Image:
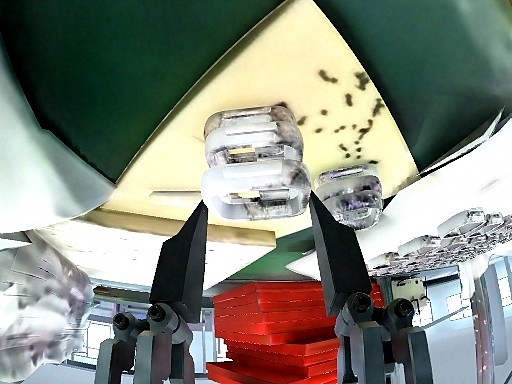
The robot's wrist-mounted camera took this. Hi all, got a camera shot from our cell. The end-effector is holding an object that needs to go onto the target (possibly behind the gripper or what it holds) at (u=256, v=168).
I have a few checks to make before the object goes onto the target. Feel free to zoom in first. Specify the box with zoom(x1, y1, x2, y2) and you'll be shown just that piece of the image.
zoom(160, 110, 320, 270)
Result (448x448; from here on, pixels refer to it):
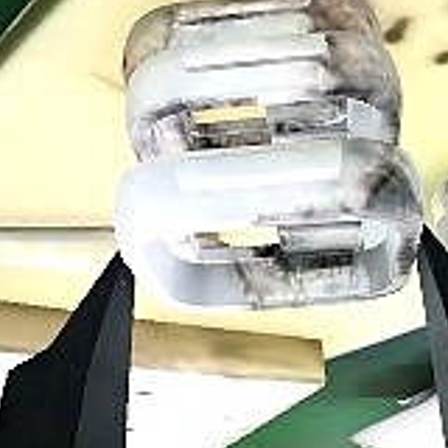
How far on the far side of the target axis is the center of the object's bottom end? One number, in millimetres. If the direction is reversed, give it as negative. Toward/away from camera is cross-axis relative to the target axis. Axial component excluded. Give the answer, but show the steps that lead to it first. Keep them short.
Leading end at (272,208), target at (269,163)
Gap along the axis ≈ 10.2 mm
Pushed straight on, it lands at (269,160)
Its miss has a component of 2.9 px closer to the camera
Scale that way ≈ 3.13 px/mm
Offset = 2.9 / 3.13 = 0.9 mm
Final answer: -0.9
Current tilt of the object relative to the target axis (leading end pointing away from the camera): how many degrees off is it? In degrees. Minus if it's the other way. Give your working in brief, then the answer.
If it were straight, the object would be seen about 59° from end-on
It's seen about 63° from end-on
Its tail end leans 63 - 59 = 4° farther from the camera, so its leading end points closer to the camera
Final answer: -4
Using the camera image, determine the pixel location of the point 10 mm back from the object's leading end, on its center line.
(274,261)
